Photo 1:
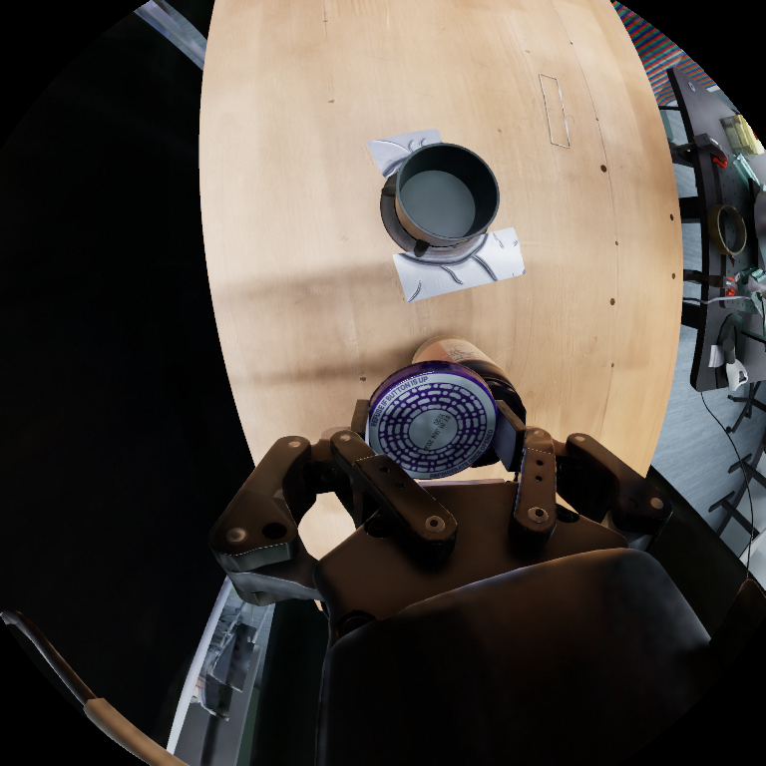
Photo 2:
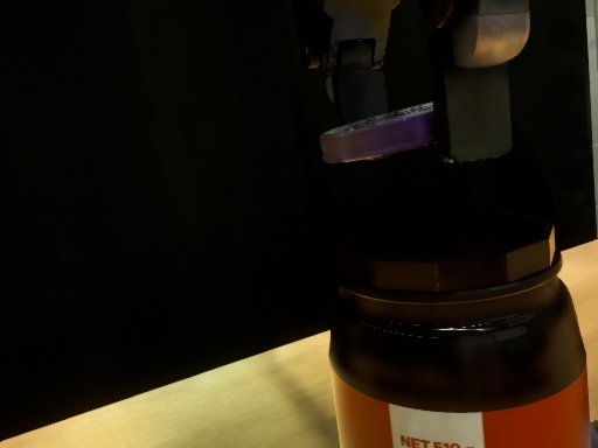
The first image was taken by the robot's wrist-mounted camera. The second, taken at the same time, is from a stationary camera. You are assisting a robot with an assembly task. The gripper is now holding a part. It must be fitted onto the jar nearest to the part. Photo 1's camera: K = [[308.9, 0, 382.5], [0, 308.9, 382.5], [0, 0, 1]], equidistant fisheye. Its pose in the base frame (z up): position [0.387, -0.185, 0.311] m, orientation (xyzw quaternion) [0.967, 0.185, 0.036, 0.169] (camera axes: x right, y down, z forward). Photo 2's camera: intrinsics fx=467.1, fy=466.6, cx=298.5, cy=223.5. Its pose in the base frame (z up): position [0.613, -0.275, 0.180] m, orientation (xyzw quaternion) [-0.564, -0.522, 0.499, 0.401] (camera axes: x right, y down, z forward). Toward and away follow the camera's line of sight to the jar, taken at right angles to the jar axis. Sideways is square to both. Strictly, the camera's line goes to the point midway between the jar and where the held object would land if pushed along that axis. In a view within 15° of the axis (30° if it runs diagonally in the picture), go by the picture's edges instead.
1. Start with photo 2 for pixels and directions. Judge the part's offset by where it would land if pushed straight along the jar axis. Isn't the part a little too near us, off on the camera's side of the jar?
No
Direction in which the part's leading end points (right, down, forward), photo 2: [0.26, 0.94, 0.21]
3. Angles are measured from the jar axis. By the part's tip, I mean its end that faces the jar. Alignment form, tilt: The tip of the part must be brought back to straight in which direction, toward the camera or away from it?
The tip must be brought back 4° toward the camera.
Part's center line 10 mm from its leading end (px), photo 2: (405, 111)
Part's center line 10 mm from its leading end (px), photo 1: (433, 432)
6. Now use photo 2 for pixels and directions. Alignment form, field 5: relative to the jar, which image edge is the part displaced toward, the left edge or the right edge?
Left edge
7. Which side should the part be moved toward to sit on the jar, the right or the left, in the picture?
right
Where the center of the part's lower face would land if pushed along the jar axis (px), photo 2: (418, 207)
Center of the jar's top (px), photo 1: (484, 429)
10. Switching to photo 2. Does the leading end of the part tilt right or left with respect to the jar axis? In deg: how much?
Right, 6°
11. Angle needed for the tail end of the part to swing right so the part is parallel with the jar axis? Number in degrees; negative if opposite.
6
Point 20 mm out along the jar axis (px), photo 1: (494, 445)
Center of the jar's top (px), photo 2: (436, 232)
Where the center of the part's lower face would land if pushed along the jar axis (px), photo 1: (424, 401)
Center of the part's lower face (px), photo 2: (411, 138)
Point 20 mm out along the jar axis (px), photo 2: (430, 162)
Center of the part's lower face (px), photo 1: (431, 421)
